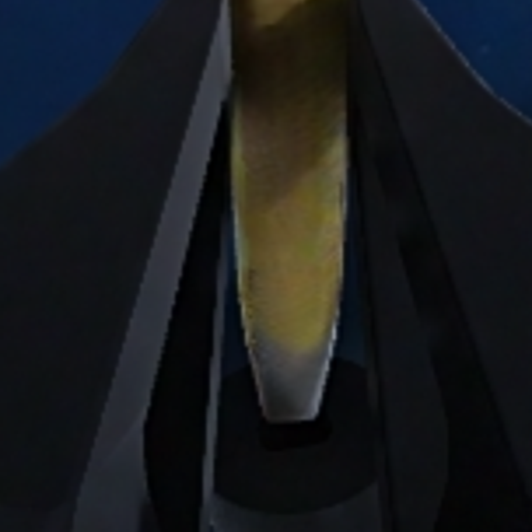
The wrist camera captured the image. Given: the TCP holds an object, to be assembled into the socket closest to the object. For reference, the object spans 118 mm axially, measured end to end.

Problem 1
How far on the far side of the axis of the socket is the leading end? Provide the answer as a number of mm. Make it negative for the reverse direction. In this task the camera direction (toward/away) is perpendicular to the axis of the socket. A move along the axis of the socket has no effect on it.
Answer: -0.5

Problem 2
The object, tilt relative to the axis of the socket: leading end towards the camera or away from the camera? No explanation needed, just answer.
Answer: Away

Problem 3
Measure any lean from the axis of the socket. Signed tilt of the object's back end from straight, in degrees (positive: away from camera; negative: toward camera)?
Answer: -10°

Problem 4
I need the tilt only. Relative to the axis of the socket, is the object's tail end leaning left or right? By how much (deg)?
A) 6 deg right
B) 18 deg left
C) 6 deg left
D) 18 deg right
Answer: A

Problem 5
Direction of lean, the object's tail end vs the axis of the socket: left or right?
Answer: Right

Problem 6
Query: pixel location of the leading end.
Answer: [290, 411]

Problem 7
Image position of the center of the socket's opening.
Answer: [294, 429]

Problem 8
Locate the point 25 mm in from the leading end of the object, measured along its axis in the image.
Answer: [289, 326]

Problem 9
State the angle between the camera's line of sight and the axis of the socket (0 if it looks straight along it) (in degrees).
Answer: 37

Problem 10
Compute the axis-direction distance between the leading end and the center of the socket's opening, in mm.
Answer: 5.8

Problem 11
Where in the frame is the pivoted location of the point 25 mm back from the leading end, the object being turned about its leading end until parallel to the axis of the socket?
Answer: [266, 306]

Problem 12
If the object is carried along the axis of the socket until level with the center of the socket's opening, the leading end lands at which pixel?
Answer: [295, 432]
